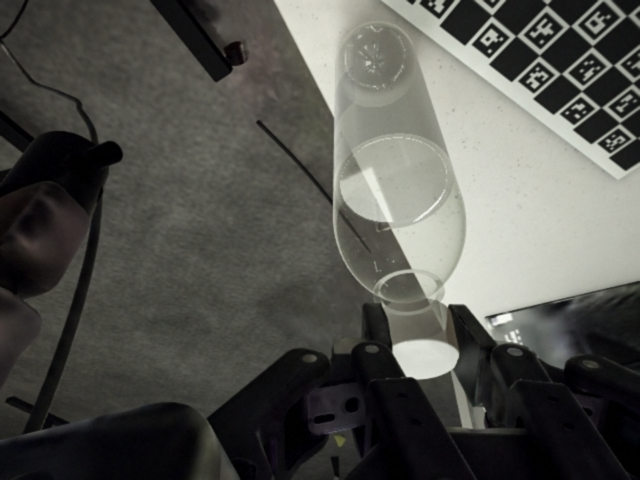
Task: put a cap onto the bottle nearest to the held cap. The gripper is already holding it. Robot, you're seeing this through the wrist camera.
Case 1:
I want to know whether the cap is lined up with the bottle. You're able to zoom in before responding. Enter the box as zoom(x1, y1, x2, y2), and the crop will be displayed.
zoom(270, 170, 490, 390)
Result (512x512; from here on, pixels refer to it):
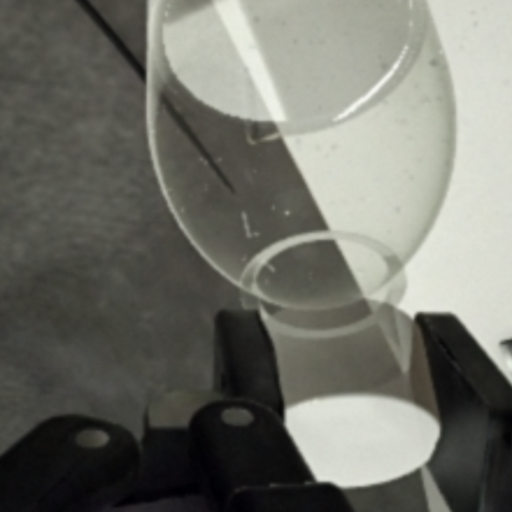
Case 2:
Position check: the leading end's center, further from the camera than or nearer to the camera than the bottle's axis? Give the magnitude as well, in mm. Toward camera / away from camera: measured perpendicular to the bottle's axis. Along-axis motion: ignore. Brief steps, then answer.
Leading end at (333,349), bottle at (323,292)
Gap along the axis ≈ 26.9 mm
Pushed straight on, it lands at (315,229)
Its miss has a component of 63.7 px nearer to the camera
Scale that way ≈ 3.25 px/mm
Offset = 63.7 / 3.25 = 19.6 mm
So: Nearer, 19.6 mm
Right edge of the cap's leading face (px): (423,340)
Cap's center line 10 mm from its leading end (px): (340,401)
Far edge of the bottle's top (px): (330,339)
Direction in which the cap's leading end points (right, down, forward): [0.03, -0.71, 0.70]
